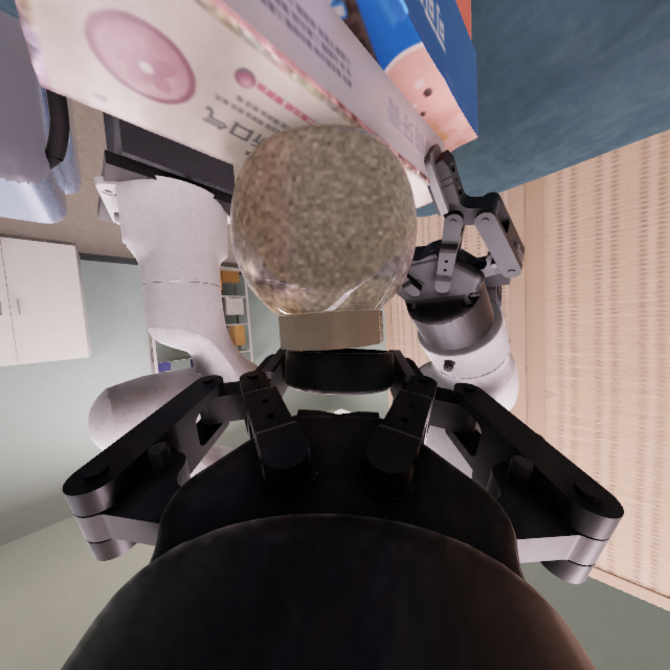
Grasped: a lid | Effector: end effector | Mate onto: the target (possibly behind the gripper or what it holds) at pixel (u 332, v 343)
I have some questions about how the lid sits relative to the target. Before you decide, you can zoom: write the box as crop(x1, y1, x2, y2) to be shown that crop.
crop(220, 270, 400, 450)
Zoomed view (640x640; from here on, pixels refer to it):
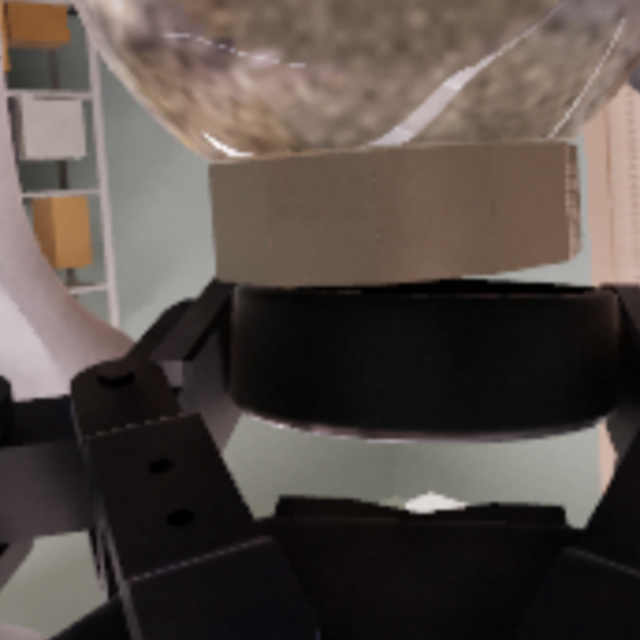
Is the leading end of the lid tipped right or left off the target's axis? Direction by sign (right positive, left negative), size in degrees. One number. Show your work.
Leading end at x=425, y=284
20 mm back along its center line: x=422, y=399
If it were straight, that would be at x=431, y=397
The difference has a component of 9.3 px left
At about 5.71 px/mm, that's 9.3 / 5.71 = 1.6 mm
Its rear end leans asin(1.6 / 20) = 5° that way, so its leading end points right
Final answer: 5
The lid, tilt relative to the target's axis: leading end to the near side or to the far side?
far side
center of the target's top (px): x=398, y=261
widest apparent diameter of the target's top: 365 px
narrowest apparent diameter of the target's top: 37 px
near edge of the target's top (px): x=396, y=283
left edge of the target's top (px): x=217, y=271
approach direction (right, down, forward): [-0.06, -1.00, -0.06]
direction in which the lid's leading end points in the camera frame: [0.02, -1.00, 0.02]
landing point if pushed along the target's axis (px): x=423, y=253
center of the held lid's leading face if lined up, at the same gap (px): x=400, y=293
